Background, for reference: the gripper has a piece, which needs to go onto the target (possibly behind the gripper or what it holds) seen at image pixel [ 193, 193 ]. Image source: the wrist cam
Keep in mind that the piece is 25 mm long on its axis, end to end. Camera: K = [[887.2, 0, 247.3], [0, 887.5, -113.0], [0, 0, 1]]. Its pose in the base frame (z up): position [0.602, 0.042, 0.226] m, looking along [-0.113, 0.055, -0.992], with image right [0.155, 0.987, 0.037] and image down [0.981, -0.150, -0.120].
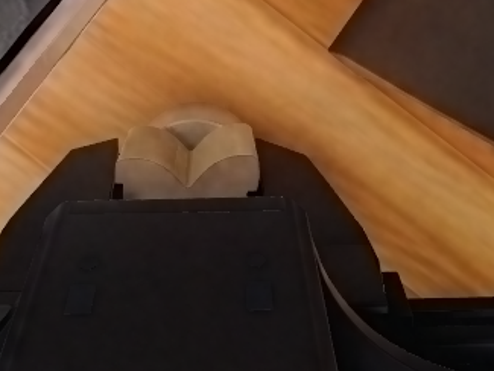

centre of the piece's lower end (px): [191, 187]
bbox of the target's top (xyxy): [120, 120, 265, 268]
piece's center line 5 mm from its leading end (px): [190, 195]
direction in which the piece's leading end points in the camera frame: [-0.04, 0.06, 1.00]

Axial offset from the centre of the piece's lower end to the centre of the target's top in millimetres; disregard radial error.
Hard to tell when looking along the axis: roughly 0 to 16 mm. A look from the side would settle it.
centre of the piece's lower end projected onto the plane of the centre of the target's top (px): [191, 183]

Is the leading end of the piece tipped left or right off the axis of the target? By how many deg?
0°

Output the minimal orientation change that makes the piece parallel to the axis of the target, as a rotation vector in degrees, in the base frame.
[0, -4, 0]

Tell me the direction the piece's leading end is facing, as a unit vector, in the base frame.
[-0.06, 0.00, -1.00]

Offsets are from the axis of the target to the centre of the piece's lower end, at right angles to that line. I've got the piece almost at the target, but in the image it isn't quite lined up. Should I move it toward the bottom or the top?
bottom

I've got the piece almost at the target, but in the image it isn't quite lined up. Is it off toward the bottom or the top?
top

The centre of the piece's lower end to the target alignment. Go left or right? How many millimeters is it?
right, 0.2 mm
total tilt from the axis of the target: 4°
